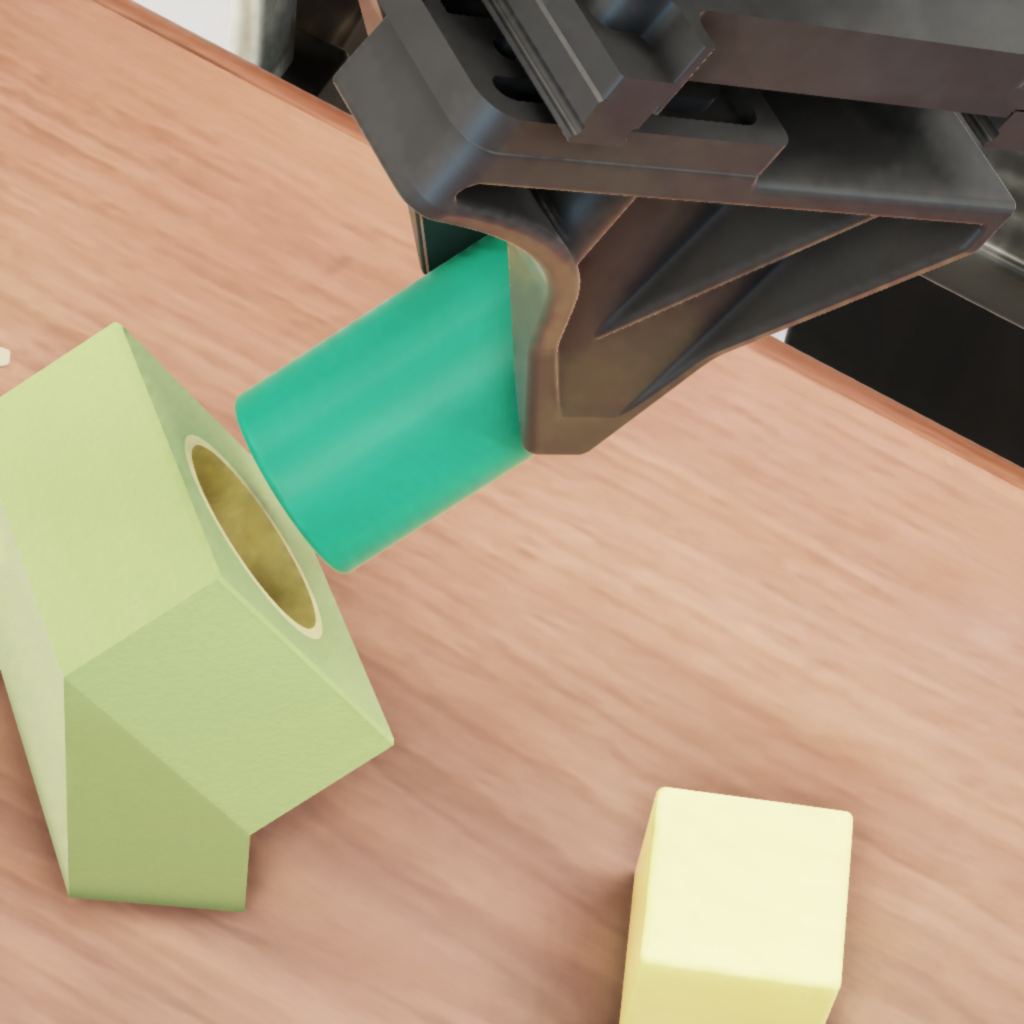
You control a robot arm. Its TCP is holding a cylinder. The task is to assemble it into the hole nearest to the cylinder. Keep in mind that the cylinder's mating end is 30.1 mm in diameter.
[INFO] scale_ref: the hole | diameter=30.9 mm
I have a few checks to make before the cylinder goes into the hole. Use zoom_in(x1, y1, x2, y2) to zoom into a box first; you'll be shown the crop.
zoom_in(10, 200, 590, 780)
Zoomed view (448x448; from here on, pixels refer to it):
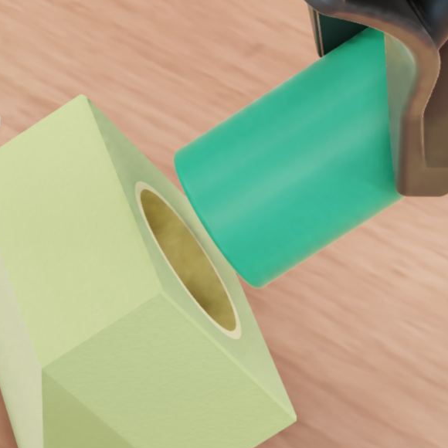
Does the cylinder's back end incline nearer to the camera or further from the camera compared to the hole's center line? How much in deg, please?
Further, 1°
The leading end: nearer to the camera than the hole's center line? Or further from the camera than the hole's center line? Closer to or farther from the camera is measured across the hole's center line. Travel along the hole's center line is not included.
Further
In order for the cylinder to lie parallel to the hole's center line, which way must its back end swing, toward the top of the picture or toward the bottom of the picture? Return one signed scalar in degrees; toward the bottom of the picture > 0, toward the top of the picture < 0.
-1
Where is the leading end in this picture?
[215, 221]
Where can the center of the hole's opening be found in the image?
[188, 260]
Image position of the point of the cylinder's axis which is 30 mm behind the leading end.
[353, 136]
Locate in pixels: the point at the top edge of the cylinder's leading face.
[172, 152]
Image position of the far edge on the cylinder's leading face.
[227, 214]
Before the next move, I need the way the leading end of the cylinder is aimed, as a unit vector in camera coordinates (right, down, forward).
[-0.85, 0.52, 0.12]
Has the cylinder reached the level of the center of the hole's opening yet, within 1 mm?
No
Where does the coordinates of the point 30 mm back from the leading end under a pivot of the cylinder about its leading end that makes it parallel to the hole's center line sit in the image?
[351, 134]
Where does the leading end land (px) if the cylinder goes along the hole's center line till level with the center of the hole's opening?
[181, 244]
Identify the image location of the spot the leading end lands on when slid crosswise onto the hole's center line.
[223, 237]
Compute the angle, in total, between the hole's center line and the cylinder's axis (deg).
2°
